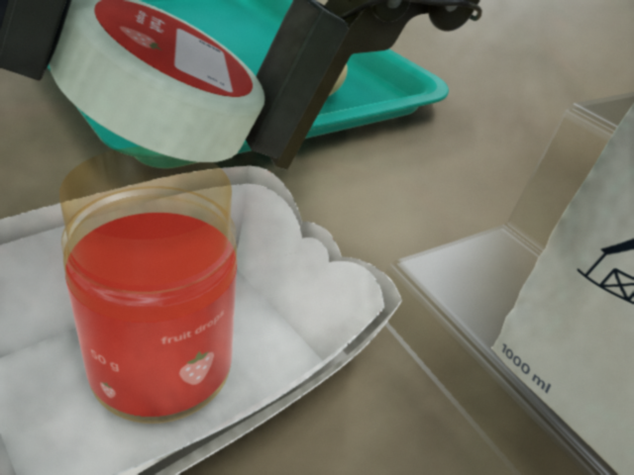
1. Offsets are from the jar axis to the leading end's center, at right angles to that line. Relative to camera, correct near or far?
Near
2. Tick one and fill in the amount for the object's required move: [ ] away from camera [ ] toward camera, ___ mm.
Toward camera, 13.4 mm
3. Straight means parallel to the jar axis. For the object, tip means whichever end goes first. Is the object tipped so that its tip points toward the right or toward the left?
Its tip points toward the left.
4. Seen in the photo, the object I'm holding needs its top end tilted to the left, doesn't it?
Yes
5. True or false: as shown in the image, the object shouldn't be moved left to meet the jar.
False
